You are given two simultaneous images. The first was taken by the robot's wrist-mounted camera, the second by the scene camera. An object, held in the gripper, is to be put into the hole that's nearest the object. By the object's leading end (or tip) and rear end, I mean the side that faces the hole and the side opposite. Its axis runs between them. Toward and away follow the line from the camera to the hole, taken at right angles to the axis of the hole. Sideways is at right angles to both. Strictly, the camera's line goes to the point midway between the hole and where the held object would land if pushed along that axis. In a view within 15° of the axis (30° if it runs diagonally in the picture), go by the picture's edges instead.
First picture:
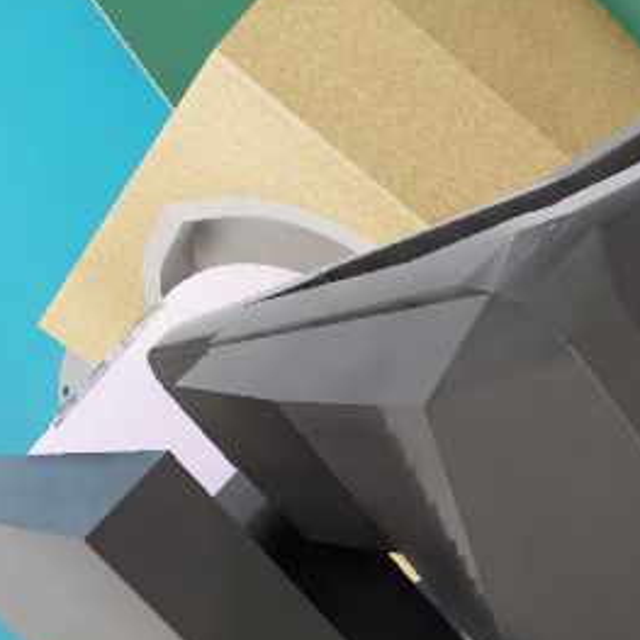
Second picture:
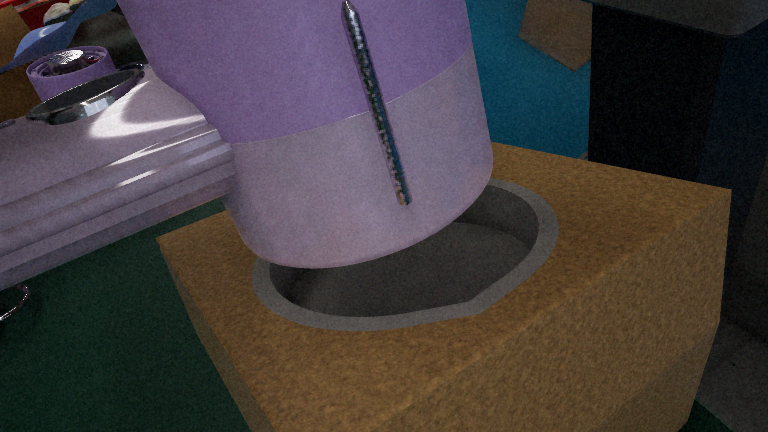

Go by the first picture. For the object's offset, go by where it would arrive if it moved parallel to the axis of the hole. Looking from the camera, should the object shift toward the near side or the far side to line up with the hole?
Far side
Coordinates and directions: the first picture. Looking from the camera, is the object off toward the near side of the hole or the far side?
Near side
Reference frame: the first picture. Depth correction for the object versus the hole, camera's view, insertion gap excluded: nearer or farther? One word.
farther
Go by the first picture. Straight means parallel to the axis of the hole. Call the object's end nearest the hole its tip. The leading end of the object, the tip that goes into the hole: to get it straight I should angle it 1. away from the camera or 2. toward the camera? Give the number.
2
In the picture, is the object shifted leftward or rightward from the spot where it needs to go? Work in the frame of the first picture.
It's shifted rightward.
